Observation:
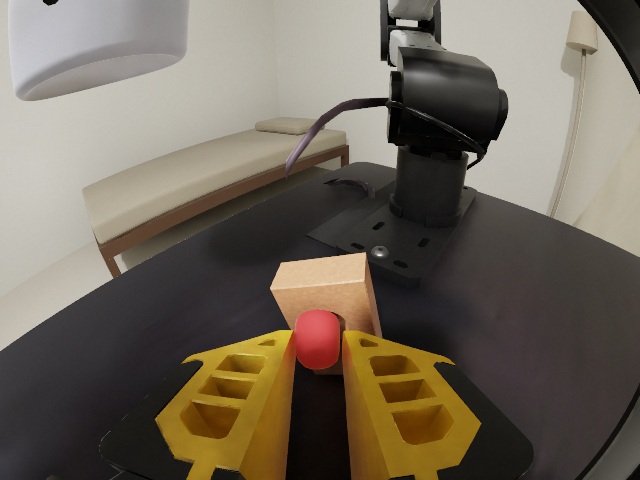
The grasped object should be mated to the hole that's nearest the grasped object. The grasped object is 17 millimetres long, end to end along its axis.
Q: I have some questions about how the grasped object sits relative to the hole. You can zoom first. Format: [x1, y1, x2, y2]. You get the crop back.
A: [240, 260, 350, 370]
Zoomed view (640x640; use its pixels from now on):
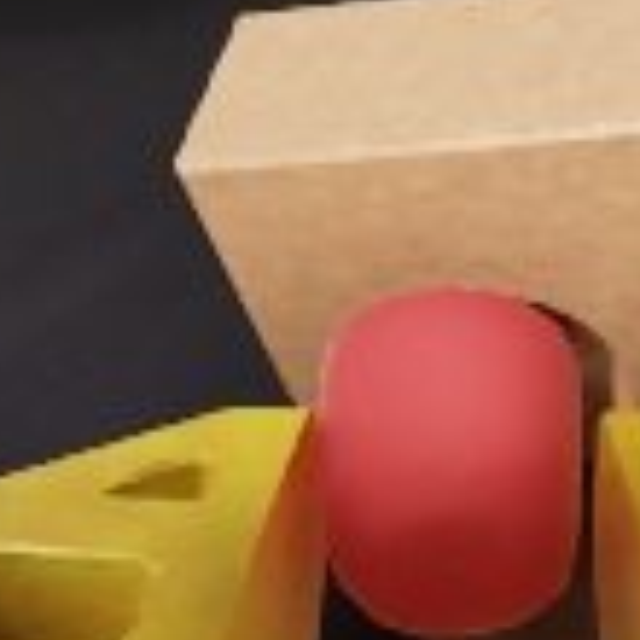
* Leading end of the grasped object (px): [451, 371]
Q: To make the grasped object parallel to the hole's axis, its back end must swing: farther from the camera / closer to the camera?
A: Farther
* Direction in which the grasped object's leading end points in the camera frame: [0.00, -0.50, 0.87]
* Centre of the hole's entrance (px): [490, 390]
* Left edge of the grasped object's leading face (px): [322, 358]
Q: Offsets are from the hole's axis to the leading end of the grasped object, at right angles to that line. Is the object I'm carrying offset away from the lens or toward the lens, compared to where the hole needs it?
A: It's offset toward the lens.
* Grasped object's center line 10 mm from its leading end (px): [450, 493]
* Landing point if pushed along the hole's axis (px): [457, 347]
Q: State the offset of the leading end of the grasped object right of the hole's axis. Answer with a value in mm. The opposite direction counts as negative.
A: -2.7
